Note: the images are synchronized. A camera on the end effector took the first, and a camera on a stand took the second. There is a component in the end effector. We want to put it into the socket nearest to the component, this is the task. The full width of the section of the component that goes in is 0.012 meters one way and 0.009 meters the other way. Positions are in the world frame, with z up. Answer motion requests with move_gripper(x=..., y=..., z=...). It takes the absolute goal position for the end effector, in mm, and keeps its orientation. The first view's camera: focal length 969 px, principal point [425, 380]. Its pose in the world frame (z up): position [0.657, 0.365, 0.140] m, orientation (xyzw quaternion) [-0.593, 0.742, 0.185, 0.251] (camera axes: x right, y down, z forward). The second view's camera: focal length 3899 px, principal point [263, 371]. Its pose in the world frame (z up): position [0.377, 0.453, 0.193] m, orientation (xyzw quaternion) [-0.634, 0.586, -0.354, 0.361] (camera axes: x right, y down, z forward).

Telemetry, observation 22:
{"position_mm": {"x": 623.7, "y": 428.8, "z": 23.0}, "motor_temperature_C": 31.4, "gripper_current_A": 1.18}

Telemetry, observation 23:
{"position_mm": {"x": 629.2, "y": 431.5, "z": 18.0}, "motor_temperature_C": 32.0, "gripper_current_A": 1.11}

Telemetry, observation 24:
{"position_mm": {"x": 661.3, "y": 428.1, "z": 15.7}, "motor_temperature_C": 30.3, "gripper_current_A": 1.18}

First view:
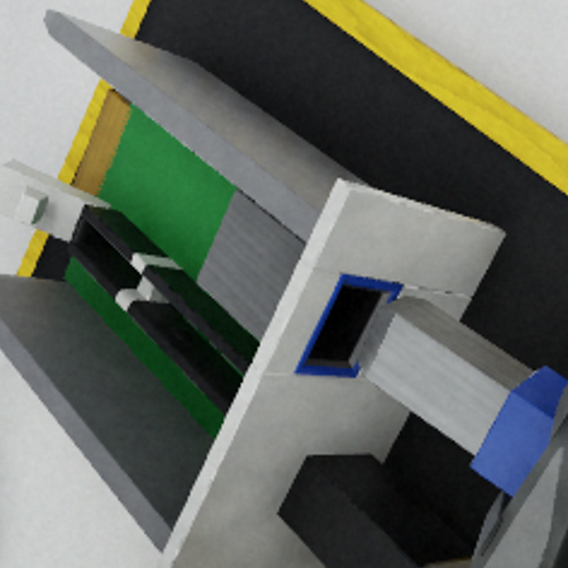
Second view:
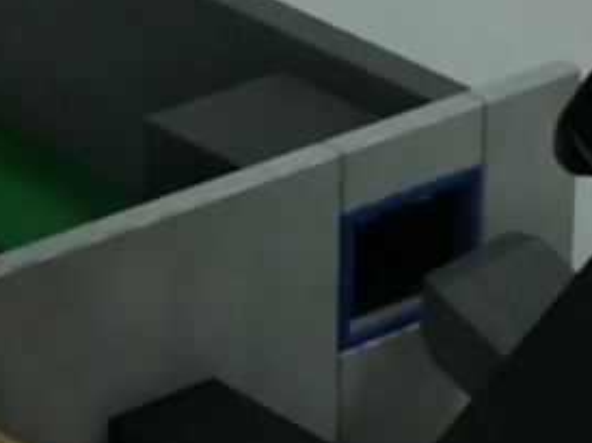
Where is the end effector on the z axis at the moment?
15.7 mm
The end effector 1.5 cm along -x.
move_gripper(x=646.3, y=428.1, z=15.7)
